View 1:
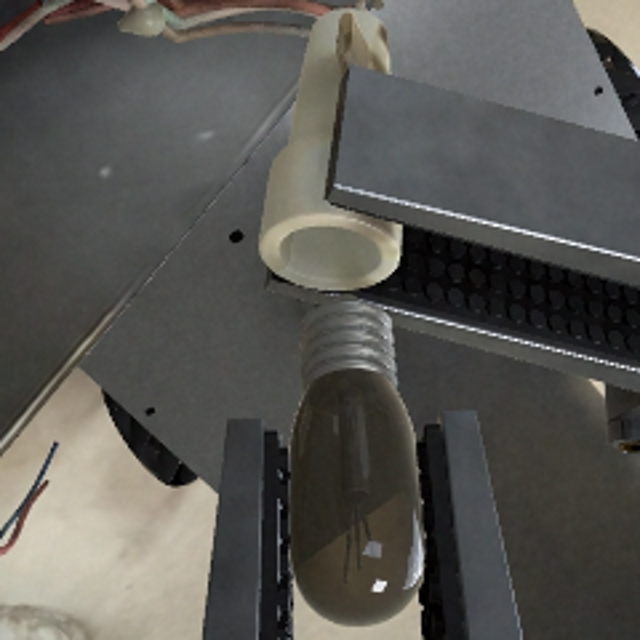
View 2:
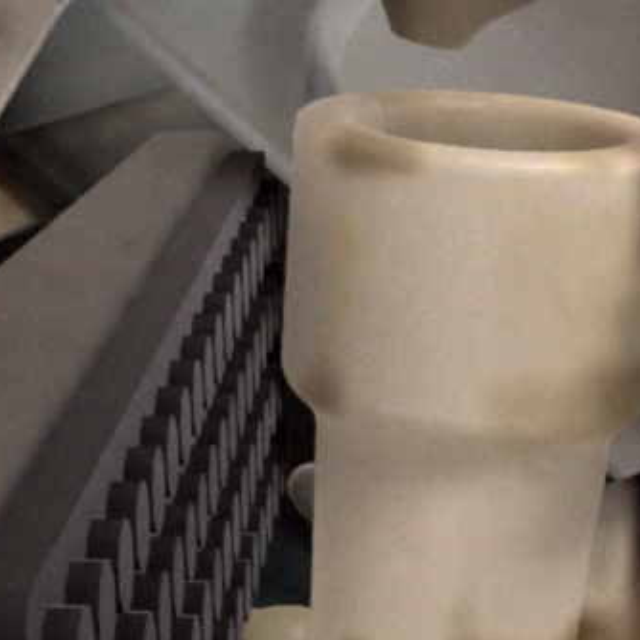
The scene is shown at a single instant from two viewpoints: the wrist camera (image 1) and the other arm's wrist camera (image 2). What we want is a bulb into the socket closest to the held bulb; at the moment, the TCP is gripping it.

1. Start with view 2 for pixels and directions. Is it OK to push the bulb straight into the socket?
Not yet. Swing the bulb's tail end 9° left and 4° away from the camera, pivoting on its leading end. Move the bulb 3.7 mm right and 4.2 mm away from the camera. Then slide it straight in.
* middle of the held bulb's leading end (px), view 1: (344, 300)
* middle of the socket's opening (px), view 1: (329, 256)
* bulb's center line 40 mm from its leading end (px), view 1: (359, 571)
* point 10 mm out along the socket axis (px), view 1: (323, 315)
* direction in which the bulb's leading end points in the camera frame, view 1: [-0.06, -0.68, 0.73]
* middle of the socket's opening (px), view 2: (489, 121)
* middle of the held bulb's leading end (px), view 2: (427, 41)
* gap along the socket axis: 4.6 mm
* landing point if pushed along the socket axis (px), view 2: (420, 129)
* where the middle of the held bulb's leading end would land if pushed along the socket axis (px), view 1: (346, 274)
